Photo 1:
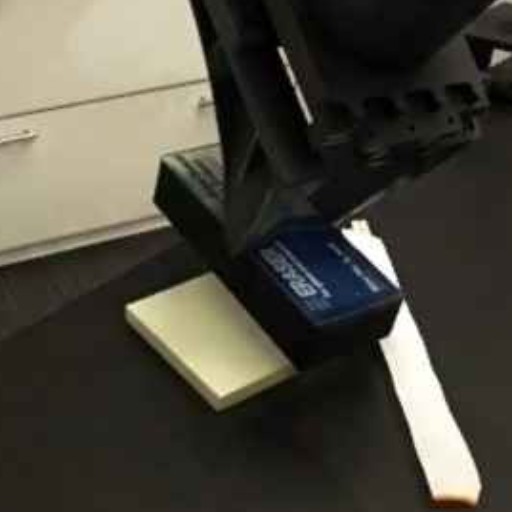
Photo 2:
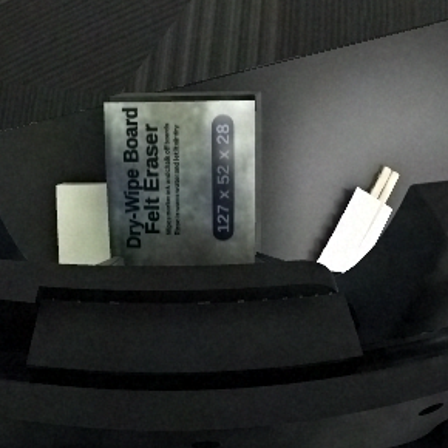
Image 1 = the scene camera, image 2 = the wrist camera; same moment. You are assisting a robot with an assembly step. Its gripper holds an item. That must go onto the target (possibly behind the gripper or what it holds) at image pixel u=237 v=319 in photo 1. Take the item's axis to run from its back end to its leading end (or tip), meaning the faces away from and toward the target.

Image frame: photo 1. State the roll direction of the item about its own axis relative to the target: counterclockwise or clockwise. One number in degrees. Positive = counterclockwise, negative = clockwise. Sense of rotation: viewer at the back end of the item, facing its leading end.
-2
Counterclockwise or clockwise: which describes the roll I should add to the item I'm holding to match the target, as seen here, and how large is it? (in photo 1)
Counterclockwise, 2°.
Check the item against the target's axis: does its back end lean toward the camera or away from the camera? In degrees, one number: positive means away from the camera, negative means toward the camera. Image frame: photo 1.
-5
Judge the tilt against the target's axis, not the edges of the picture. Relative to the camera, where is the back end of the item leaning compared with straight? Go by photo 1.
Toward the camera
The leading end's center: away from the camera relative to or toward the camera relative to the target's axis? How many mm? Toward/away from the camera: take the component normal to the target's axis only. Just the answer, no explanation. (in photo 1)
25.1 mm away
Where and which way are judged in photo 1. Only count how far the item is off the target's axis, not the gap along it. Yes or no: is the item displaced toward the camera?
No
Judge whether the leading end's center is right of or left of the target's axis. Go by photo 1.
right
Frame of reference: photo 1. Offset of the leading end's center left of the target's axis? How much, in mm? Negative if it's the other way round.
-11.2
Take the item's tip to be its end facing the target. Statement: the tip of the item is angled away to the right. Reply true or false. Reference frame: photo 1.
false
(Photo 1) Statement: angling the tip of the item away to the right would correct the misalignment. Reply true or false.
true
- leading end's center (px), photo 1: [264, 266]
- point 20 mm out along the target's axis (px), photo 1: [239, 284]
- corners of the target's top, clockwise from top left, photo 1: [124, 305], [251, 254], [356, 333], [219, 398]
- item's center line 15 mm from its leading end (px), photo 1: [272, 241]
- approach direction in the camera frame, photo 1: [0.04, 0.70, 0.71]
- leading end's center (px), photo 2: [193, 251]
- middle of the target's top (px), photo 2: [141, 272]
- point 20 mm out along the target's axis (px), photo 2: [131, 282]
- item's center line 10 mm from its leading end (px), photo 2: [193, 260]
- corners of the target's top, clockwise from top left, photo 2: [55, 184], [228, 181], [232, 355], [64, 348]
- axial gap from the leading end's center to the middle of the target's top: 13.8 mm
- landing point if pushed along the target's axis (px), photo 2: [196, 245]
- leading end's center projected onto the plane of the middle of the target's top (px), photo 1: [262, 289]
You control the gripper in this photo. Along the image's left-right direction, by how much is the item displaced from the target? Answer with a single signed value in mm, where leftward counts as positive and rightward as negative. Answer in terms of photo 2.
-24.3 mm
